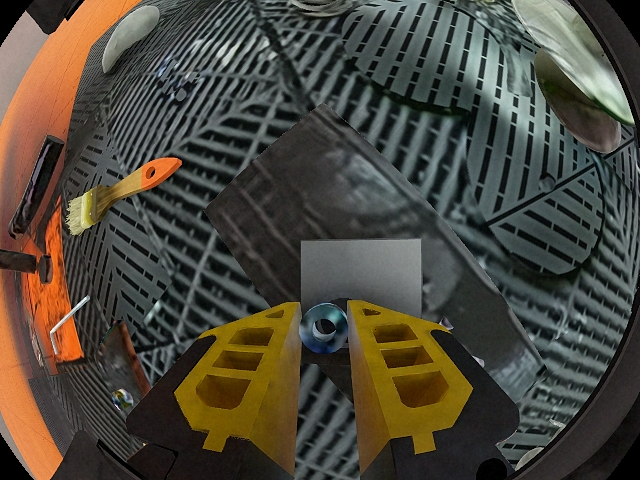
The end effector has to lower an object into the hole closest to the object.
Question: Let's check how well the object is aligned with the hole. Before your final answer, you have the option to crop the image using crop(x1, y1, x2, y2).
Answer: crop(280, 240, 410, 370)
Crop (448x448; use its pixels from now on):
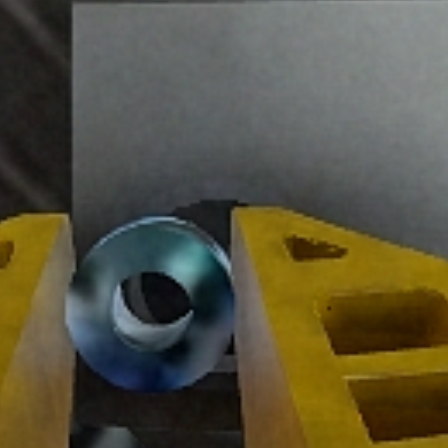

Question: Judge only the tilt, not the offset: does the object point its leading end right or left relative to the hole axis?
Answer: left
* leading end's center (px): [159, 289]
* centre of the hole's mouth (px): [218, 288]
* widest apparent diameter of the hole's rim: 181 px
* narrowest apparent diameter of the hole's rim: 171 px
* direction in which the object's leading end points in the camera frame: [0.09, 0.14, 0.99]
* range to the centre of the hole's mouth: 11.5 cm

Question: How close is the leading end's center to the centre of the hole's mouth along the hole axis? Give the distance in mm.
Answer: Hard to tell from nearly end-on: roughly 0 to 11 mm. A look from the side would settle it.
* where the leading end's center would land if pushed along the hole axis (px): [169, 274]
